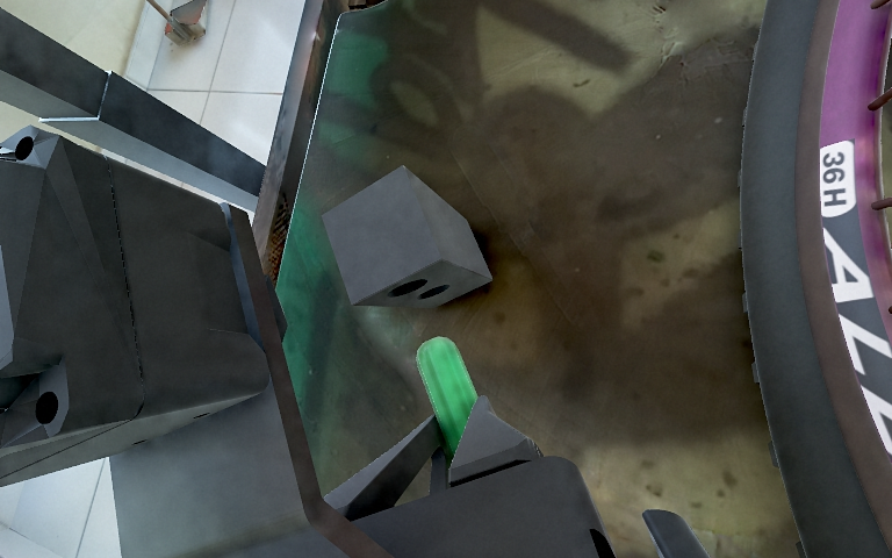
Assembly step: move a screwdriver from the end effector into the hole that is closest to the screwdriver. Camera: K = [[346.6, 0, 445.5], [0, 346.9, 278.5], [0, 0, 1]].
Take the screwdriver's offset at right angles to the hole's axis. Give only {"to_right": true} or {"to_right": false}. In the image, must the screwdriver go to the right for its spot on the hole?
{"to_right": false}
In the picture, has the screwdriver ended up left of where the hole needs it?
No
